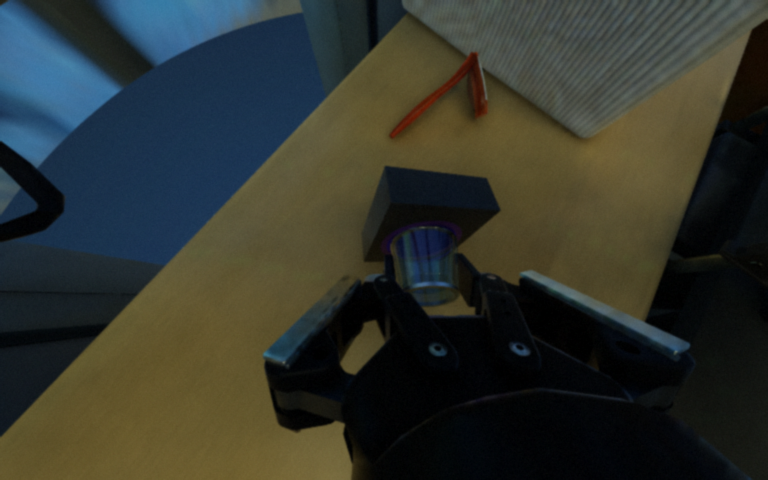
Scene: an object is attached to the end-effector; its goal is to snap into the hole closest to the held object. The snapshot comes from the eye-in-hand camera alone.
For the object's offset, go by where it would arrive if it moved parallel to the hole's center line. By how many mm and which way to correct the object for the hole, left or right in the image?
1.4 mm left
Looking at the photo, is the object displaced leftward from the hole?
No
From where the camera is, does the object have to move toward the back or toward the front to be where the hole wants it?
back
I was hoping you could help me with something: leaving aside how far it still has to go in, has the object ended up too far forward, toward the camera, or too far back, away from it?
forward
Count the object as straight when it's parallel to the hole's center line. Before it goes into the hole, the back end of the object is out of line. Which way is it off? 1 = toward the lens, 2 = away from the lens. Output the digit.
1
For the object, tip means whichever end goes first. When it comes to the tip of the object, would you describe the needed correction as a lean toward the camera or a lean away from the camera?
Toward
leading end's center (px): (423,245)
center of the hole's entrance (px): (420,243)
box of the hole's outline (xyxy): [386, 224, 455, 257]
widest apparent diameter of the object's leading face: 67 px
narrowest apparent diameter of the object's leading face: 36 px
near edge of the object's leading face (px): (419,225)
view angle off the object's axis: 57°
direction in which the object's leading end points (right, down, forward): [0.00, -0.82, 0.57]
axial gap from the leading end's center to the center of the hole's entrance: 6.8 mm
